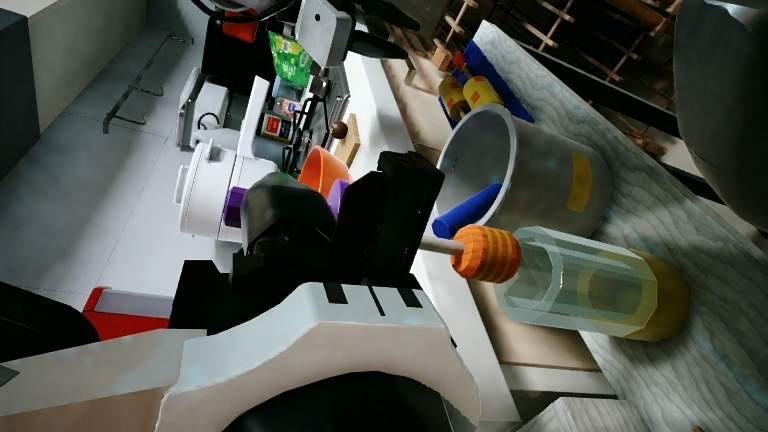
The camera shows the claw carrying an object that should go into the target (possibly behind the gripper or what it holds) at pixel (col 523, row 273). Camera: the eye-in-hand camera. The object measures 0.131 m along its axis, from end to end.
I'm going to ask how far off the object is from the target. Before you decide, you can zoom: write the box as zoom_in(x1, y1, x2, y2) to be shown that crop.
zoom_in(420, 150, 620, 350)
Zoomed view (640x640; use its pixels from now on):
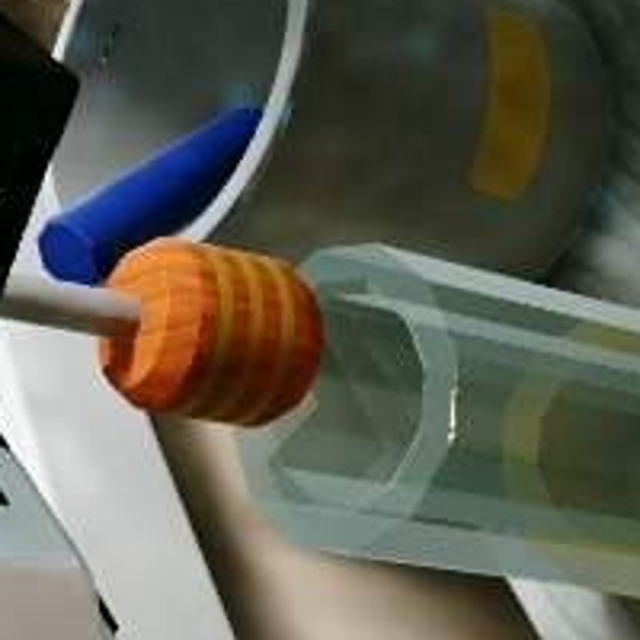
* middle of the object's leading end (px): (280, 347)
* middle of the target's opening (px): (332, 395)
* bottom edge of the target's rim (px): (311, 510)
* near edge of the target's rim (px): (421, 414)
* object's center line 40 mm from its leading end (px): (43, 302)
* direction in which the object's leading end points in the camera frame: [0.94, 0.19, 0.28]
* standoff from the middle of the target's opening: 6 mm
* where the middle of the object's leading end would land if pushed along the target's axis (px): (313, 353)
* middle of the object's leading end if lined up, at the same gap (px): (298, 388)
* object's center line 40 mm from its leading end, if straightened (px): (56, 300)
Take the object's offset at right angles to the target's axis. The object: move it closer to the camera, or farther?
Closer
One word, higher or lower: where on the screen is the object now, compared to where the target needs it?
higher
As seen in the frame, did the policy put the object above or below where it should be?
Above
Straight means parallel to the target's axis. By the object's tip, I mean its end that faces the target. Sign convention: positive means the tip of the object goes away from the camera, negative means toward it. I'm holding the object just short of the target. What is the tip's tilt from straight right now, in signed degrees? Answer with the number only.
-5.5
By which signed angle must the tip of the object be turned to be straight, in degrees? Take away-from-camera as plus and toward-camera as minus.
+5.5°
